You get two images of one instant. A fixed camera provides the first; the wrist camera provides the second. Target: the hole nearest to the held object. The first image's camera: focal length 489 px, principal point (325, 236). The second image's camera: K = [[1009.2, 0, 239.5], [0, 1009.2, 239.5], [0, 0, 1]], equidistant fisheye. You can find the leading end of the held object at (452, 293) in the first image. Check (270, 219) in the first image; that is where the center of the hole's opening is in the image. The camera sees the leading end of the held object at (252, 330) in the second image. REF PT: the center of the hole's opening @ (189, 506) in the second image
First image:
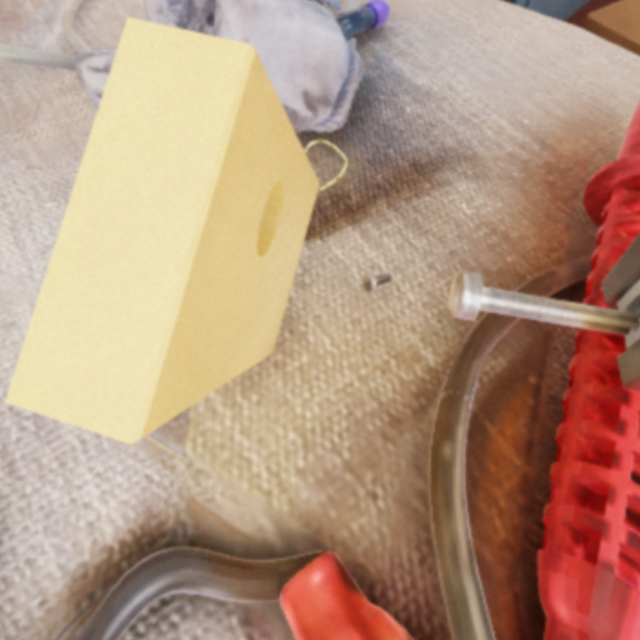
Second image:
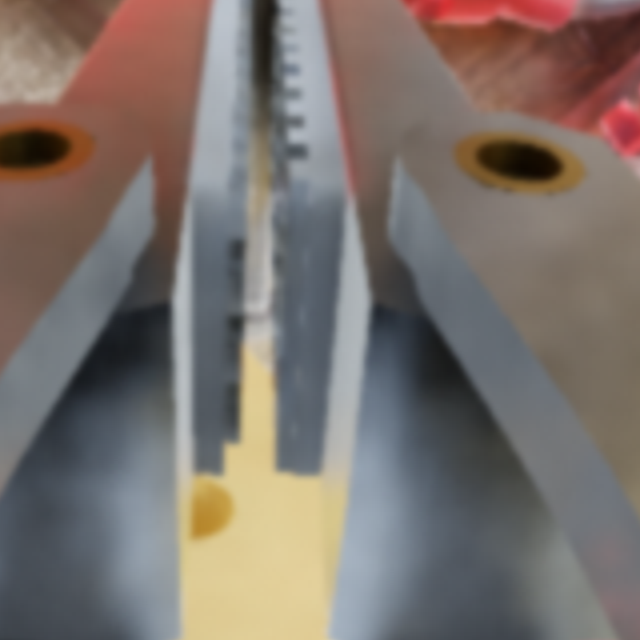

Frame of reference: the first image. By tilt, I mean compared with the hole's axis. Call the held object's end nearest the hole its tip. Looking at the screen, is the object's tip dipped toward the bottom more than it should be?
Yes
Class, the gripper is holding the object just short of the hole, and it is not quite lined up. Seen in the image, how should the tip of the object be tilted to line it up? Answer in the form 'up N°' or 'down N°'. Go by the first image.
up 5°
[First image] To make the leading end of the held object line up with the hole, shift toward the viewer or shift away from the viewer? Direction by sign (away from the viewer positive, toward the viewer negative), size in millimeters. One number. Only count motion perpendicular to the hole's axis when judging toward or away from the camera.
3
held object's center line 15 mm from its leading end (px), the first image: (552, 310)
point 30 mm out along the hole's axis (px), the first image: (451, 266)
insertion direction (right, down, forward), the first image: [-0.96, -0.25, 0.12]
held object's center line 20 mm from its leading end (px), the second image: (257, 182)
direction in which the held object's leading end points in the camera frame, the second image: [-0.02, 0.86, 0.50]
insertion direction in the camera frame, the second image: [-0.12, 0.86, 0.50]
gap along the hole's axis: 31 mm
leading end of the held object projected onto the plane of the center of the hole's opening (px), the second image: (223, 509)
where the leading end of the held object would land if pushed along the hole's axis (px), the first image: (260, 241)
